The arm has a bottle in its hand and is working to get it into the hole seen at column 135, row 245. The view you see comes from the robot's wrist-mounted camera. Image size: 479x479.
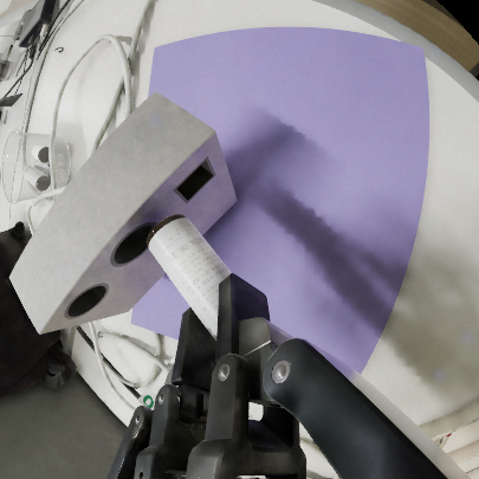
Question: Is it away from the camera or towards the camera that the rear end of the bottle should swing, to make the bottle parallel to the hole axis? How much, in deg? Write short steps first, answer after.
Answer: If it were straight, the bottle would be seen about 68° from end-on
It's seen about 65° from end-on
Its rear end leans 68 - 65 = 3° towards the camera, so its leading end points away from the camera
So: Away, 3°
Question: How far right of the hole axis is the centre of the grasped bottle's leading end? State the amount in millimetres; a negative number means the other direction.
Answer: 16.6
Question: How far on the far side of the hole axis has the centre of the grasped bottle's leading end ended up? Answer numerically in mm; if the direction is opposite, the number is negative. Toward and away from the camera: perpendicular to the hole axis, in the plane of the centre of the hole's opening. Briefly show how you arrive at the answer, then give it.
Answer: Leading end at (165, 229), hole at (135, 245)
Gap along the axis ≈ 8.8 mm
Pushed straight in, it lands at (154, 217)
Its miss has a component of 7.7 px towards the camera
Scale that way ≈ 0.82 px/mm
Offset = 7.7 / 0.82 = 9.4 mm
So: -9.4
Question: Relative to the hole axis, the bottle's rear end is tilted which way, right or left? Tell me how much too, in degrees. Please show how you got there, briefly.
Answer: Leading end at (165, 229)
30 mm back along its center line: (202, 277)
If it were straight, that would be at (207, 273)
The difference has a component of 6.6 px left
At about 2.19 px/mm, that's 6.6 / 2.19 = 3.0 mm
Its rear end leans asin(3.0 / 30) = 6° that way, so its leading end points right
So: Left, 6°
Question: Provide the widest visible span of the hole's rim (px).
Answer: 53 px
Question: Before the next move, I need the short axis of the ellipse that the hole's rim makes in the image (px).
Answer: 22 px
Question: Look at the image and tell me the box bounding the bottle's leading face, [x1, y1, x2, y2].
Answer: [145, 212, 184, 245]
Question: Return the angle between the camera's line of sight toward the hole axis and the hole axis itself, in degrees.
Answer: 66°
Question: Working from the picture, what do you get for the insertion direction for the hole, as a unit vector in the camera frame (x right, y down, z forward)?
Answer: [-0.67, -0.72, 0.18]
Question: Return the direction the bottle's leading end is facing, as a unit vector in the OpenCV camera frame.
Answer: [-0.59, -0.77, 0.22]
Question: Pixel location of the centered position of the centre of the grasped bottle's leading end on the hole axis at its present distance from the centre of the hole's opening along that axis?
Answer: (145, 256)
